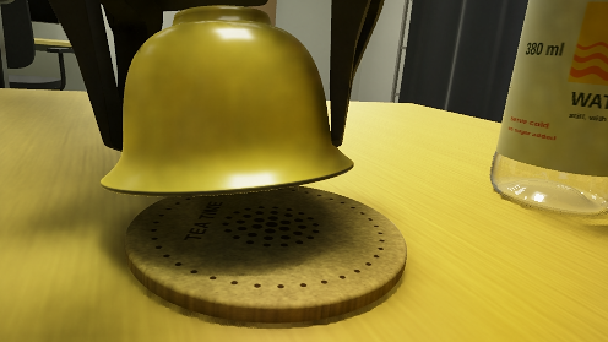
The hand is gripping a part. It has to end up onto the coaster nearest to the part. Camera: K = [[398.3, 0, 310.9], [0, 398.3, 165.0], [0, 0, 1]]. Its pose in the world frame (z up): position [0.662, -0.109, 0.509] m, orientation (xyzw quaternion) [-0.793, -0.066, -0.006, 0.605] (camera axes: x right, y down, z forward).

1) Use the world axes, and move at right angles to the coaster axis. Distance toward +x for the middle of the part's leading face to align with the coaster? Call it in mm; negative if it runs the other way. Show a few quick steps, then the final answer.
Move to the right ≈ 14.6 mm, along [0.98, 0.22, 0.00]
Move away from the viewer ≈ -16.6 mm, along [-0.22, 0.98, 0.00]
x: 14.6 × 0.98 + -16.6 × -0.22 = 18.0 mm
=> 18.0
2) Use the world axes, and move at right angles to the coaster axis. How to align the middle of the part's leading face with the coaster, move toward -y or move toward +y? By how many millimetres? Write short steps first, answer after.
Move to the right ≈ 14.6 mm, along [0.98, 0.22, 0.00]
Move away from the viewer ≈ -16.6 mm, along [-0.22, 0.98, 0.00]
y: 14.6 × 0.22 + -16.6 × 0.98 = -13.1 mm
=> 13.1 mm -y
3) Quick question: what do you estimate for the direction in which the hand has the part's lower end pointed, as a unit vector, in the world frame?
[0.14, -0.11, -0.98]
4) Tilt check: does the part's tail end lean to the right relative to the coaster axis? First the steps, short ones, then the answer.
Lower end at [234, 171]
50 mm back along its center line: [225, 35]
If it were straight, that would be at [239, 34]
The difference has a component of 16.0 px to the left
At about 2.88 px/mm, that's 16.0 / 2.88 = 5.6 mm
Its tail end leans asin(5.6 / 50) = 6° that way, so its lower end points to the right
=> No
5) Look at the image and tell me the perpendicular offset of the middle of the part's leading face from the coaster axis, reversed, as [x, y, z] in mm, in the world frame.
[17.9, -13.0, 0.0]
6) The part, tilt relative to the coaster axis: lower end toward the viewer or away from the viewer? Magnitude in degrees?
8° toward
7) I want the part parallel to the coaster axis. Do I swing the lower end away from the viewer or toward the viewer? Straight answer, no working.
Away
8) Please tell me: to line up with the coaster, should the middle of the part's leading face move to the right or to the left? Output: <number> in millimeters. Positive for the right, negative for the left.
14.6
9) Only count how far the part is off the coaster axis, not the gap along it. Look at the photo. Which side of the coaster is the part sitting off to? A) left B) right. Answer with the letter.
A
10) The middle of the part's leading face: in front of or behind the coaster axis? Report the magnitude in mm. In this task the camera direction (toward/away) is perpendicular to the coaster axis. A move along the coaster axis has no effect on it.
16.6 mm behind
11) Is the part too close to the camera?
No.
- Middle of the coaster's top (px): [271, 224]
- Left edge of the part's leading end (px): [108, 179]
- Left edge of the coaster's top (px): [130, 220]
